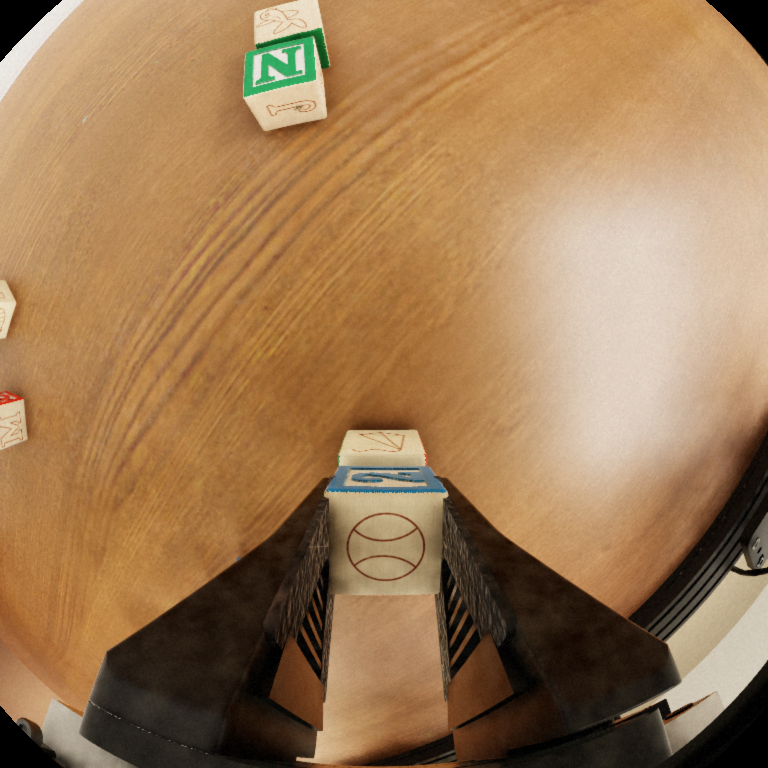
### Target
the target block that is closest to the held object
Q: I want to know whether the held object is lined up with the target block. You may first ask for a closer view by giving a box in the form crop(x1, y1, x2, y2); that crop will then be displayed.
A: crop(260, 390, 490, 620)
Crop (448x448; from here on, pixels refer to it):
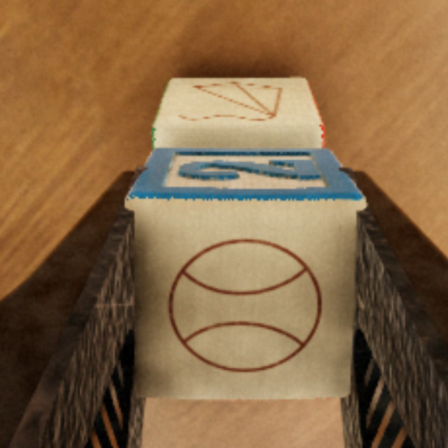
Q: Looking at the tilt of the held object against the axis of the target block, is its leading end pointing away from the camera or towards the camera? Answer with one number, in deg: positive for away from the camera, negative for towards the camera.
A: +10
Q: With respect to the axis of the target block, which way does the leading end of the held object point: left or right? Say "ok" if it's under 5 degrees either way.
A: ok
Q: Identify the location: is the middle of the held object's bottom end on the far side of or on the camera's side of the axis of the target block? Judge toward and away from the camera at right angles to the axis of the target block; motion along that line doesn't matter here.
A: Far side
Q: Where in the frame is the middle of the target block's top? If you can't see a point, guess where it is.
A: (238, 204)
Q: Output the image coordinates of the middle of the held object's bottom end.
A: (241, 232)
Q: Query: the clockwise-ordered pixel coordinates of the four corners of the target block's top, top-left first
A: (150, 126), (325, 124), (319, 272), (158, 273)
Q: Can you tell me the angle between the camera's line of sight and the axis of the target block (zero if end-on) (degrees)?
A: 27 degrees
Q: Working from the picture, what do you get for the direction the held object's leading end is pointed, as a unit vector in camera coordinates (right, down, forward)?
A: [-0.02, 0.03, 1.00]
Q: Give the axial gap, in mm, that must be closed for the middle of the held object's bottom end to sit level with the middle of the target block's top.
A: 7.4 mm
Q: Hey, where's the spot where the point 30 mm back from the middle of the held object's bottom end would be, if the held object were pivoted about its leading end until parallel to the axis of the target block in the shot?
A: (243, 342)
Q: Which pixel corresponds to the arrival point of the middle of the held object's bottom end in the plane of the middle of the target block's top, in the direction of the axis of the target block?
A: (241, 212)
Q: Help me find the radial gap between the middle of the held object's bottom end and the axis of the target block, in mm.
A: 1.8 mm
